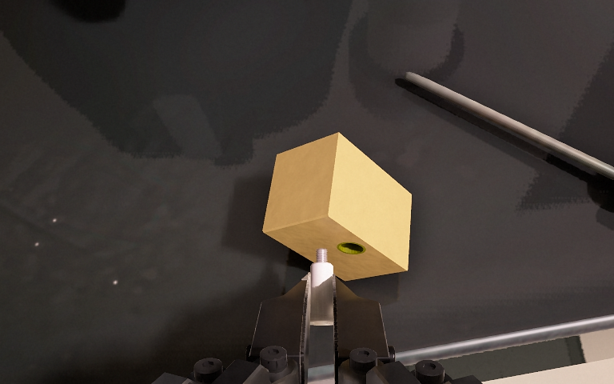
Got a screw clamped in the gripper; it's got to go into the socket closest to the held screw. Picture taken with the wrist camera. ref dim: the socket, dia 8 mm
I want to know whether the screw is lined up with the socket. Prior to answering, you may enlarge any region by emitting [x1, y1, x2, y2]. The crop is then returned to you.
[230, 190, 420, 380]
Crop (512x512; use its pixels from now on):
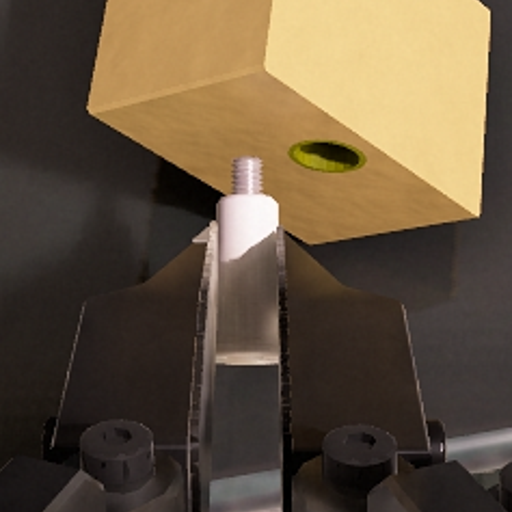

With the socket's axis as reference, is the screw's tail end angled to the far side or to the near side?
far side

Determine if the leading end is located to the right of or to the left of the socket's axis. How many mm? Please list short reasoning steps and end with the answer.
Leading end at (246, 157), socket at (327, 156)
Gap along the axis ≈ 4.0 mm
Pushed straight in, it lands at (250, 127)
Its miss has a component of 79.0 px left
Scale that way ≈ 8.29 px/mm
Offset = 79.0 / 8.29 = 9.5 mm
=> left, 9.5 mm

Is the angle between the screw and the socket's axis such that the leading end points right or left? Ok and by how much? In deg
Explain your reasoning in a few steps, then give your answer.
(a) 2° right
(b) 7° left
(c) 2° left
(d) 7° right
Leading end at (246, 157)
20 mm back along its center line: (246, 328)
If it were straight, that would be at (225, 320)
The difference has a component of 21.5 px right
At about 8.83 px/mm, that's 21.5 / 8.83 = 2.4 mm
Its tail end leans asin(2.4 / 20) = 7° that way, so its leading end points left
=> b

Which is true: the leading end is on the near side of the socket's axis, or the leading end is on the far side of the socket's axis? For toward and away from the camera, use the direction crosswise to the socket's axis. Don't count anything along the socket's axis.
near side

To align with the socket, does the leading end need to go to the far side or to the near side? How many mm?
far side, 5.7 mm
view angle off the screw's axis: 77°
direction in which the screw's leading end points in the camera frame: [0.01, -0.95, 0.32]
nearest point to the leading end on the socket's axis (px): (323, 186)
